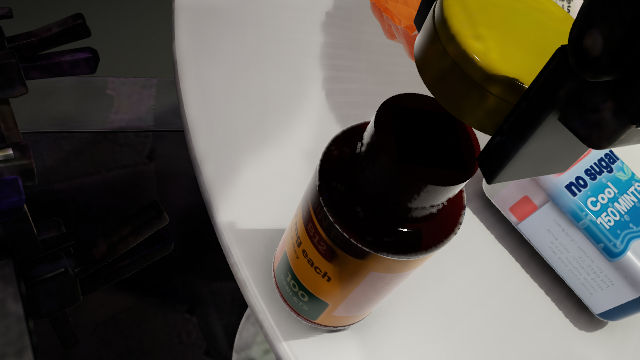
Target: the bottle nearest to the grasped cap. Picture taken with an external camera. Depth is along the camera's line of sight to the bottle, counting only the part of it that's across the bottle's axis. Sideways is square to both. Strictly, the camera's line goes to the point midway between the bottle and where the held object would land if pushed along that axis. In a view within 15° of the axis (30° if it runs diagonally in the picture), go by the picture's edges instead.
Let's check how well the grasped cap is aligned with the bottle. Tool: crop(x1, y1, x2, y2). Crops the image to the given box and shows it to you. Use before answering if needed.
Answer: crop(290, 0, 640, 350)
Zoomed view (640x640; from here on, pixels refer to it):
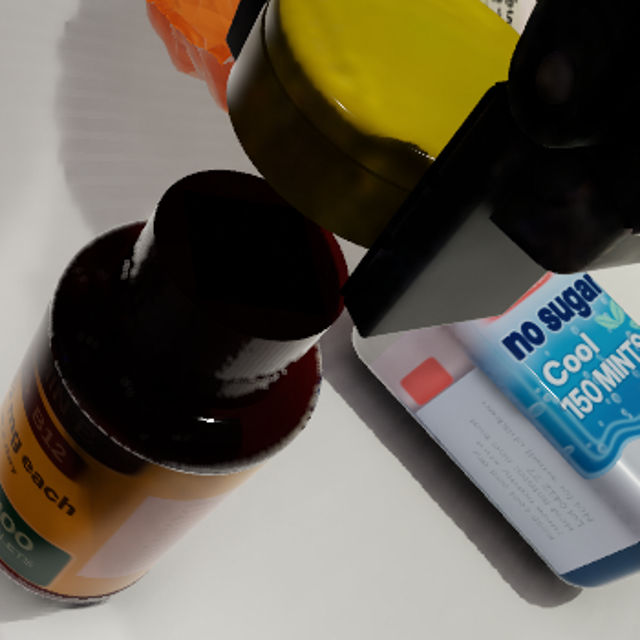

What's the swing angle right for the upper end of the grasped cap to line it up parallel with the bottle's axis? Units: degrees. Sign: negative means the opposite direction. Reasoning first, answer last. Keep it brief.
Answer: Leading end at [362, 138]
10 mm back along its center line: [407, 83]
If it were straight, that would be at [406, 83]
The difference has a component of 1.1 px right
At about 8.11 px/mm, that's 1.1 / 8.11 = 0.1 mm
Its upper end leans asin(0.1 / 10) = 1° that way, so its leading end points left
So: -1

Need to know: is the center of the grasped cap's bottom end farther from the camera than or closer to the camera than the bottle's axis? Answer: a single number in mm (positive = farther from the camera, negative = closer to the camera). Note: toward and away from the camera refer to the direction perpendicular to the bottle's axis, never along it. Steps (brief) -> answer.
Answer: Leading end at [362, 138], bottle at [253, 250]
Gap along the axis ≈ 24.7 mm
Pushed straight on, it lands at [277, 249]
Its miss has a component of 15.0 px farther from the camera
Scale that way ≈ 4.5 px/mm
Offset = 15.0 / 4.5 = 3.3 mm
So: +3.3
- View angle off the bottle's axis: 47°
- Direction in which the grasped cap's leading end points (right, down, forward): [-0.29, 0.53, 0.80]
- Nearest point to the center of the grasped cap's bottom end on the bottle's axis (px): [336, 138]
